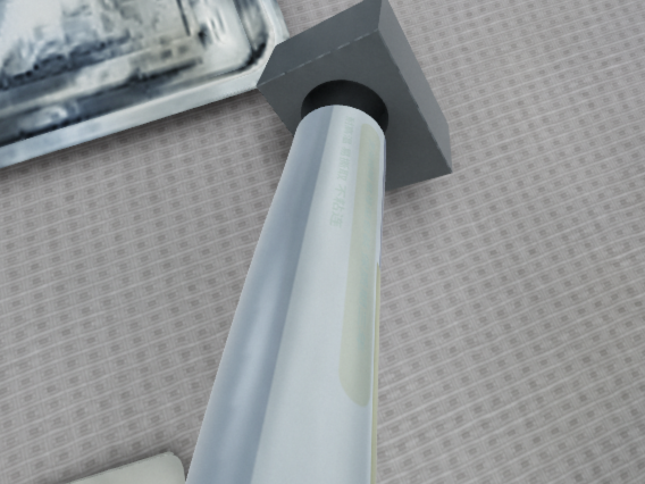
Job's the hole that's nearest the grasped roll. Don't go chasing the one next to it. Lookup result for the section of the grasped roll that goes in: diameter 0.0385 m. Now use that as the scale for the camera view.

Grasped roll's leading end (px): [339, 142]
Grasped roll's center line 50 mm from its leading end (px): [326, 226]
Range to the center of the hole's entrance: 20.1 cm
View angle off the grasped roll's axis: 34°
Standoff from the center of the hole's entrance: 17.9 mm
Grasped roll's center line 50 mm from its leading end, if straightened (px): [321, 235]
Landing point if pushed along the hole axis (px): [344, 118]

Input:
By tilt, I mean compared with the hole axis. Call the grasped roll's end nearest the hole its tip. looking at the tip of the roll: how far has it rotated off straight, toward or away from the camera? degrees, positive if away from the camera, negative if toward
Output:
+6°

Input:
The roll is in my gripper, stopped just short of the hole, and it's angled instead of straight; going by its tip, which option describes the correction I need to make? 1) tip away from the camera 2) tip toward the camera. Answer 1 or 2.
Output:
2

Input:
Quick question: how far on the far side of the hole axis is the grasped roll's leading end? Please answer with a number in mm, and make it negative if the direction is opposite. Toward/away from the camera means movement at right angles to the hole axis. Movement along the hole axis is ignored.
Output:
-0.1

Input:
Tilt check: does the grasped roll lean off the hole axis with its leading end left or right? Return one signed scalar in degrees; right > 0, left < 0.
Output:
-1

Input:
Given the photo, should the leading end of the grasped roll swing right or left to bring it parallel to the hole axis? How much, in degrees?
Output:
Right, 1°

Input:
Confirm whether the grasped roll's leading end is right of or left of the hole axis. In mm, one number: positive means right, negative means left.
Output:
+0.2
